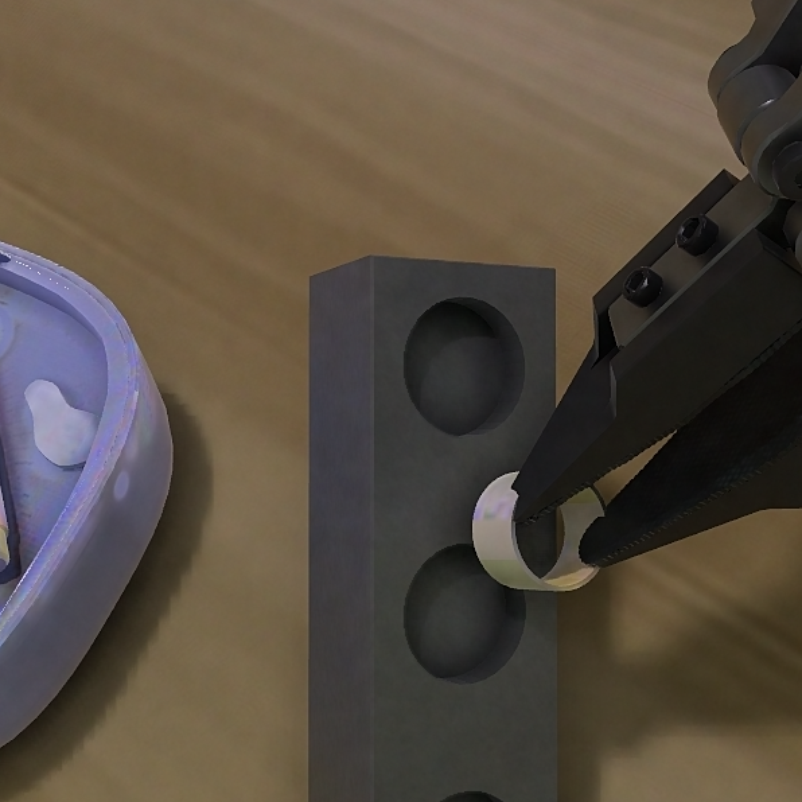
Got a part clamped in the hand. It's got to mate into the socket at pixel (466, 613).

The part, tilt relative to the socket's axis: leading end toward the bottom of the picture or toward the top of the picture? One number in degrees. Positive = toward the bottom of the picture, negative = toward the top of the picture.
4
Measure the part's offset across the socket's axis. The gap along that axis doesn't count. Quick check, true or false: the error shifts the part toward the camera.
False
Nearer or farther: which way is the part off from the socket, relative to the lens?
Farther
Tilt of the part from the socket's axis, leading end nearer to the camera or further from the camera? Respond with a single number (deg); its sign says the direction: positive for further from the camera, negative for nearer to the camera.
-2
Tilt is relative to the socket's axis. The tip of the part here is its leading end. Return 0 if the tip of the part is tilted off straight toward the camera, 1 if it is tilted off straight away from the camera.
0
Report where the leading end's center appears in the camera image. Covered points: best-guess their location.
(521, 530)
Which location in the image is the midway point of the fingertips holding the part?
(542, 540)
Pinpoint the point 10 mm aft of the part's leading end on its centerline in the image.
(558, 529)
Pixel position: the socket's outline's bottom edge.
(455, 684)
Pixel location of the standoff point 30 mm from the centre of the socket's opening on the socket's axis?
(571, 637)
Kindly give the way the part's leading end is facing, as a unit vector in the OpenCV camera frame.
[-0.43, 0.08, 0.90]
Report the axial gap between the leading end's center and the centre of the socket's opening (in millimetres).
5.0
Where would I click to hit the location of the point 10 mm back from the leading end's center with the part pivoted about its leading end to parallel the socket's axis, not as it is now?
(555, 533)
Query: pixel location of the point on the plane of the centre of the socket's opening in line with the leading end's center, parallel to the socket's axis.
(505, 528)
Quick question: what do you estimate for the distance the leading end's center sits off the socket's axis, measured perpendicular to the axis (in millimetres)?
16.2
